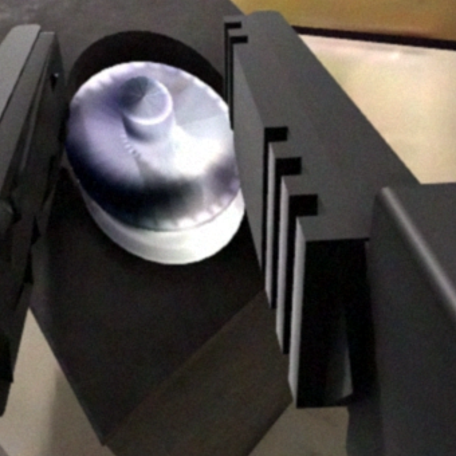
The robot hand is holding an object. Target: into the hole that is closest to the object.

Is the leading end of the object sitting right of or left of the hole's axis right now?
Right
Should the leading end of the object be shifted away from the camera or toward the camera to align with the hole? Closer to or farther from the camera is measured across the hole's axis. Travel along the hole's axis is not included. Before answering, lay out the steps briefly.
Leading end at (159, 173), hole at (153, 106)
Gap along the axis ≈ 2.5 mm
Pushed straight in, it lands at (157, 179)
Its miss has a component of 70.5 px toward the camera
Scale that way ≈ 6.46 px/mm
Offset = 70.5 / 6.46 = 10.9 mm
Final answer: Away
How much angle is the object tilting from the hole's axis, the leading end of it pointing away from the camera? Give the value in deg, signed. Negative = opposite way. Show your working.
Leading end at (159, 173)
10 mm back along its center line: (155, 134)
If it were straight, that would be at (166, 144)
The difference has a component of 7.0 px away from the camera
At about 7.74 px/mm, that's 7.0 / 7.74 = 0.9 mm
Its back end leans asin(0.9 / 10) = 5° that way, so its leading end points toward the camera
Final answer: -5
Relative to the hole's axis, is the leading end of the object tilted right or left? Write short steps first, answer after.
Leading end at (159, 173)
10 mm back along its center line: (155, 134)
If it were straight, that would be at (166, 144)
The difference has a component of 13.2 px left
At about 8.22 px/mm, that's 13.2 / 8.22 = 1.6 mm
Its back end leans asin(1.6 / 10) = 9° that way, so its leading end points right
Final answer: Right
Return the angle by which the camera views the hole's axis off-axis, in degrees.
27
